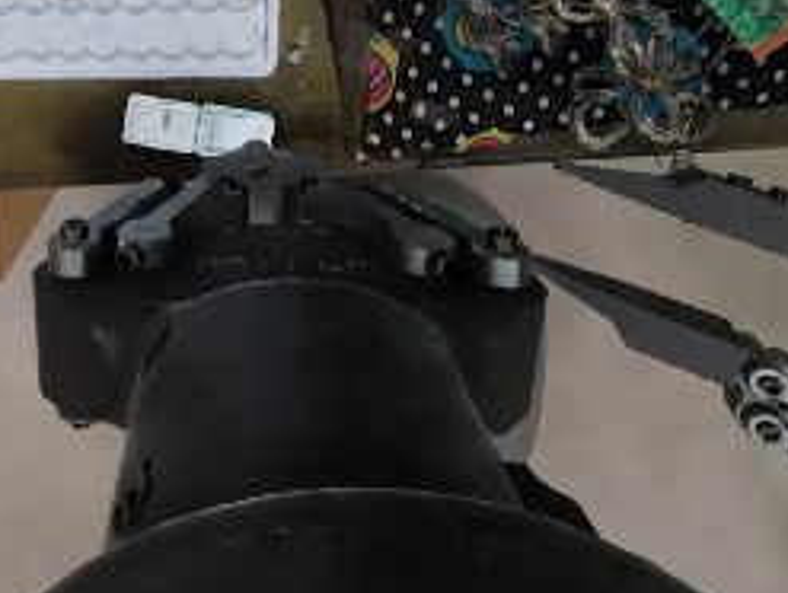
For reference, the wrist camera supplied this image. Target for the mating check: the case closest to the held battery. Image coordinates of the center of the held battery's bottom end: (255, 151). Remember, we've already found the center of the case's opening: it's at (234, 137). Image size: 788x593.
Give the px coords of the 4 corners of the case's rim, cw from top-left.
(205, 112), (271, 123), (262, 162), (198, 151)

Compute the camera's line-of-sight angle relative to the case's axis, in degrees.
17

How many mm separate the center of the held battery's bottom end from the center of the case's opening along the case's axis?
Unclear from this far: roughly 3 to 29 mm. A closer look would help.

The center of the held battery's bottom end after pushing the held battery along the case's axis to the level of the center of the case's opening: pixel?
(253, 142)

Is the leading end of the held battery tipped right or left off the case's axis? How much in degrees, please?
Can't tell exactly from this view: somewhere between 72 degrees left and 10 degrees right. A closer look or another angle would help.

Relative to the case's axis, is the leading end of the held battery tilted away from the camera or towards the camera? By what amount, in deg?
Can't tell exactly from this view: probably between 46 degrees towards and 37 degrees away. I'd look again from closer, or from another side.

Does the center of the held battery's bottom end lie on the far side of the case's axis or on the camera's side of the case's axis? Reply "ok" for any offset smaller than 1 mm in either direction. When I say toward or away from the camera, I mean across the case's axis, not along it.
Far side

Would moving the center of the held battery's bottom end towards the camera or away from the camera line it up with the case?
Towards
